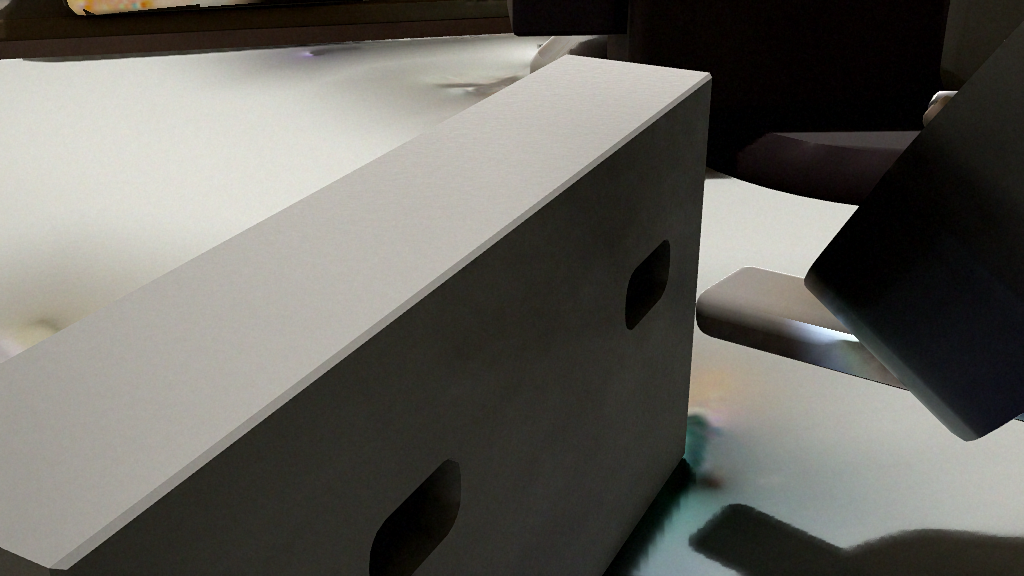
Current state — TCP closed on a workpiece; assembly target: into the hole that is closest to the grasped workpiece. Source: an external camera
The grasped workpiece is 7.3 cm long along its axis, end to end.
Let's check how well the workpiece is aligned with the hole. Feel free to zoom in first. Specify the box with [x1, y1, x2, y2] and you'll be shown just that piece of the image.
[580, 60, 990, 470]
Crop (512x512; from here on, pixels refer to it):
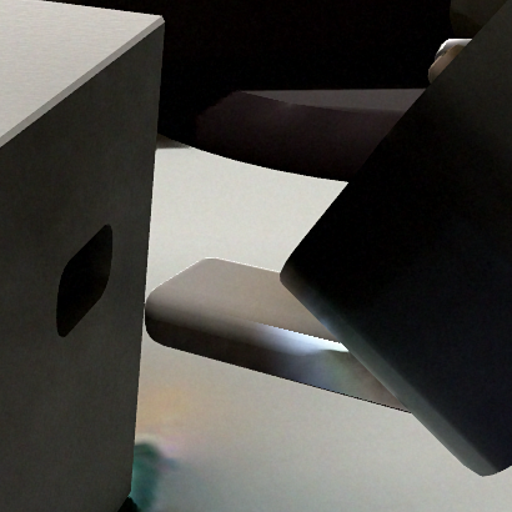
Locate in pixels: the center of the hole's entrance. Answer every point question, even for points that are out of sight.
(85, 279)
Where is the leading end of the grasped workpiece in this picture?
(169, 295)
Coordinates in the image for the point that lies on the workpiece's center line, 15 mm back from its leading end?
(281, 323)
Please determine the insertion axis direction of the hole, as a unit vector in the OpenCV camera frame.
[-0.88, -0.20, 0.42]
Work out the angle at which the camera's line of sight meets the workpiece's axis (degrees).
61.3
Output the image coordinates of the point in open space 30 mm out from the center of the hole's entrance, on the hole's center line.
(343, 335)
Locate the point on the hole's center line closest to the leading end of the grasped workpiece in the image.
(143, 292)
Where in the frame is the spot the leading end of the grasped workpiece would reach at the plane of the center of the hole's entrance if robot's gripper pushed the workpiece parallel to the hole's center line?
(114, 283)
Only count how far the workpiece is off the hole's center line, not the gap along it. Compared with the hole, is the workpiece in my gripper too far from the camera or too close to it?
It's too far from the camera.
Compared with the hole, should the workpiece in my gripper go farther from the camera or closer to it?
It should go closer to the camera.
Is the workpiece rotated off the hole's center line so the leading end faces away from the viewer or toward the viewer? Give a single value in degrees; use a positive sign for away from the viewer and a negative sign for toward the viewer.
13.8
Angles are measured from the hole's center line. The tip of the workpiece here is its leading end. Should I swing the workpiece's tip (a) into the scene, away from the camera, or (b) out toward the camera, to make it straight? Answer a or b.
b
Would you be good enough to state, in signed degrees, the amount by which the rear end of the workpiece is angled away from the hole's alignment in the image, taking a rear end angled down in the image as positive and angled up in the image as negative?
+1.5°
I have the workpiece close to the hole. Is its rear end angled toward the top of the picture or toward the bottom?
Bottom
